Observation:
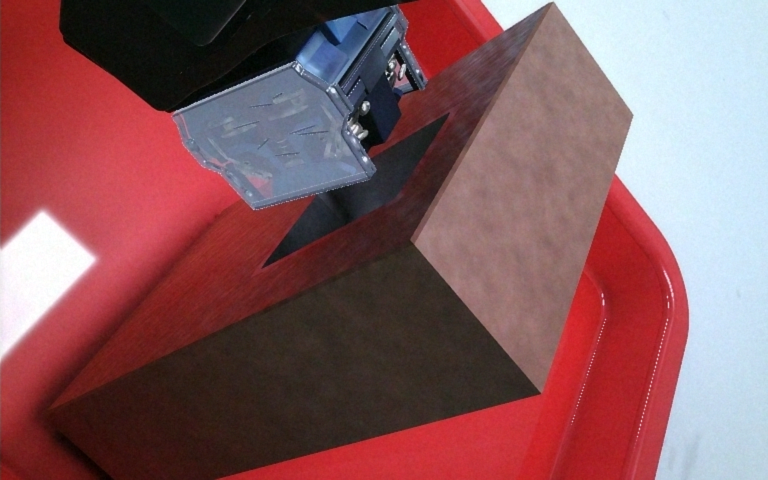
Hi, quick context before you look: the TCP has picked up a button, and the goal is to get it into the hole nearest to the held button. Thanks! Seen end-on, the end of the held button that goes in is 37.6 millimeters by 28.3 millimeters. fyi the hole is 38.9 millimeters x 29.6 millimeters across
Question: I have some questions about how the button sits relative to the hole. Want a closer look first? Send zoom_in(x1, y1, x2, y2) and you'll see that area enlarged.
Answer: zoom_in(160, 70, 510, 420)
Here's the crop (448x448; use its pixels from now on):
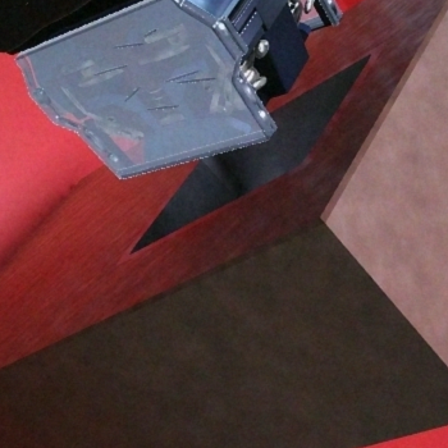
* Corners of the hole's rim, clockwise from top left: [208, 148], [374, 51], [301, 164], [126, 257]
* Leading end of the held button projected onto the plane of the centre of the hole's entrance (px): [268, 142]
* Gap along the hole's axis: 9 mm
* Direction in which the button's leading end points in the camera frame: [0.53, 0.70, 0.47]
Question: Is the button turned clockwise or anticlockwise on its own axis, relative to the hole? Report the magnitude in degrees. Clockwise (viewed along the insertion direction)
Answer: Clockwise, 4 deg
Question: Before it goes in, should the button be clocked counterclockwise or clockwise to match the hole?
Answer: counterclockwise
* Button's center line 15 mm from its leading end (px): [171, 17]
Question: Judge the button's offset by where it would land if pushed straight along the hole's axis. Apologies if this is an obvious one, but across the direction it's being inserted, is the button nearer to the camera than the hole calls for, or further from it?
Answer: nearer
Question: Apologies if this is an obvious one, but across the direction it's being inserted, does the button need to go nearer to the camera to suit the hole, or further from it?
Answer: further
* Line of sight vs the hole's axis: 77 deg
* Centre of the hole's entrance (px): [248, 155]
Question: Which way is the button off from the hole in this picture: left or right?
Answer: right
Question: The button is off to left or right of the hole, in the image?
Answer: Right
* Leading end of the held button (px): [231, 98]
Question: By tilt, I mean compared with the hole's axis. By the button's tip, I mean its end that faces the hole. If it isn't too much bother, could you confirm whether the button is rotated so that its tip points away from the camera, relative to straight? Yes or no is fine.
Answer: Yes
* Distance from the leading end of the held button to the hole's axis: 4 mm
